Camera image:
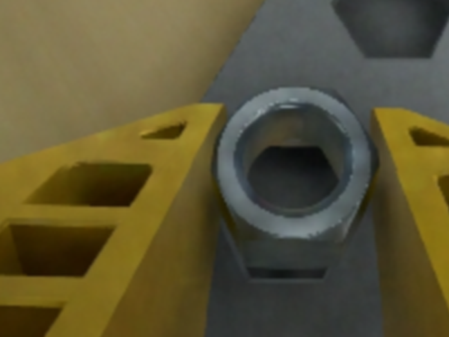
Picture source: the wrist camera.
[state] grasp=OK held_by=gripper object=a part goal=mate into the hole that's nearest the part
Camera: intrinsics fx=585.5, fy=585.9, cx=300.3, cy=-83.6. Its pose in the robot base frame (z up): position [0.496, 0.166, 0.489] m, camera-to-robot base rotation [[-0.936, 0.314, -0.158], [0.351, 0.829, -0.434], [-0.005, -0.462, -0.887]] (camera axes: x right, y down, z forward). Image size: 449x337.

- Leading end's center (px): (292, 189)
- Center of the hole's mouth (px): (285, 208)
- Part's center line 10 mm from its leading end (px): (293, 159)
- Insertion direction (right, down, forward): [0.01, 0.46, 0.89]
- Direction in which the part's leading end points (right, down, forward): [-0.02, 0.74, 0.67]

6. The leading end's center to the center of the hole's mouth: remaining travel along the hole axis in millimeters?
Hard to tell from nearly end-on: about 18 to 31 mm. A look from the side would help.
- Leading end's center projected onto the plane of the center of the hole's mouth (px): (295, 195)

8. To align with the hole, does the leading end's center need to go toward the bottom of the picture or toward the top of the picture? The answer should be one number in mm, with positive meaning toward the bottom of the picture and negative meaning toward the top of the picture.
+2.2

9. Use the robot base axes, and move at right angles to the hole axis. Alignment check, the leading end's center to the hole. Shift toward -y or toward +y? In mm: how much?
+y, 1.4 mm

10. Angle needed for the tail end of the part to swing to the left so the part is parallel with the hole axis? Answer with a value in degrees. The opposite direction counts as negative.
+1.4

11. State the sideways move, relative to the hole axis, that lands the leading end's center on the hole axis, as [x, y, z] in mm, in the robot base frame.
[2.3, 1.4, 0.0]

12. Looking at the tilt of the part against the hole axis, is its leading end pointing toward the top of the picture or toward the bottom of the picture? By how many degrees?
Down, 20.3 degrees

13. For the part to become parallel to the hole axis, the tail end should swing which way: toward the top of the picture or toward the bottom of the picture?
Down

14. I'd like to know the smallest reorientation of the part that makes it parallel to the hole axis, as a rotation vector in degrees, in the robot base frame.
[-18, 8, 0]

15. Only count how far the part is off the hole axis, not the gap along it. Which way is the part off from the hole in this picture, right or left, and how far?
Right, 1.7 mm

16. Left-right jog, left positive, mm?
1.7 mm
